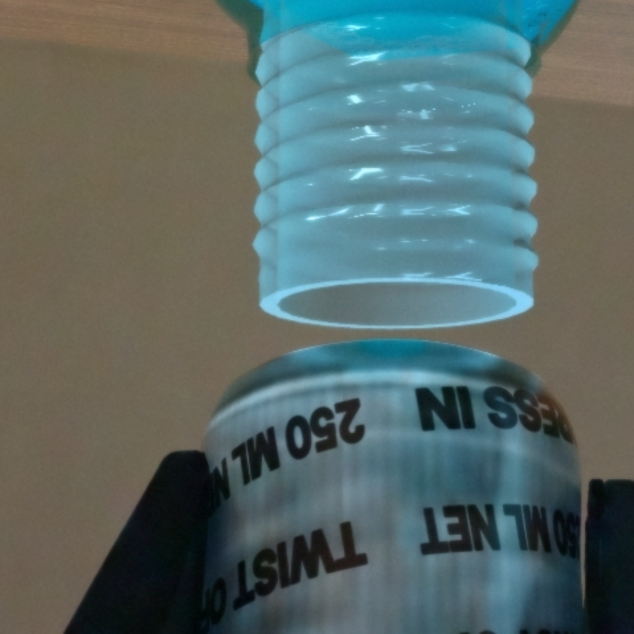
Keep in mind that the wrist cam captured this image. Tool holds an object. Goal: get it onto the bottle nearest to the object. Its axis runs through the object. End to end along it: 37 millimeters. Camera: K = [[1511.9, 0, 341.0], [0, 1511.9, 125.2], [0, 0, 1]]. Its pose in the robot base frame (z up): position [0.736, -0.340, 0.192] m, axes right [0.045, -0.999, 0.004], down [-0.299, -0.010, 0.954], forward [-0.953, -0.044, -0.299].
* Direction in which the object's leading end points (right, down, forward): [0.01, -0.83, 0.55]
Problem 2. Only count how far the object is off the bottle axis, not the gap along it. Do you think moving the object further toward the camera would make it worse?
No
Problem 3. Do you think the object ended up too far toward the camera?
No
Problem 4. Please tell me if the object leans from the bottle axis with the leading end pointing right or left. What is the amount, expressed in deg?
0 deg
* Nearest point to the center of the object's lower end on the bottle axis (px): (397,399)
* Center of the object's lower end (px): (388,409)
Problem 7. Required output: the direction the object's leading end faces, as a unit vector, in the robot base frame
[-0.28, -0.03, -0.96]
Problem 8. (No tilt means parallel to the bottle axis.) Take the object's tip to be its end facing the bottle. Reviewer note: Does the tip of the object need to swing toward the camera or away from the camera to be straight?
The tip needs to swing 16° toward the camera.
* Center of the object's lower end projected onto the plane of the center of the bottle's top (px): (387,320)
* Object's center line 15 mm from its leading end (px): (389,577)
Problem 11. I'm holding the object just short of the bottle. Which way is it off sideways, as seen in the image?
Left.
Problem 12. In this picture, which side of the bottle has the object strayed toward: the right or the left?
It has strayed toward the left.
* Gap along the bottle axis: 8.0 mm
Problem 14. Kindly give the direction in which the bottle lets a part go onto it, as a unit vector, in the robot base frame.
[0.00, 0.00, -1.00]
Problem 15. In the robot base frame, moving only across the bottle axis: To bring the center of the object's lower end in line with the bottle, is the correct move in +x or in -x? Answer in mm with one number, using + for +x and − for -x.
7.5
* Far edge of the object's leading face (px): (389,473)
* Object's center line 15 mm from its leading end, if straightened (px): (391,585)
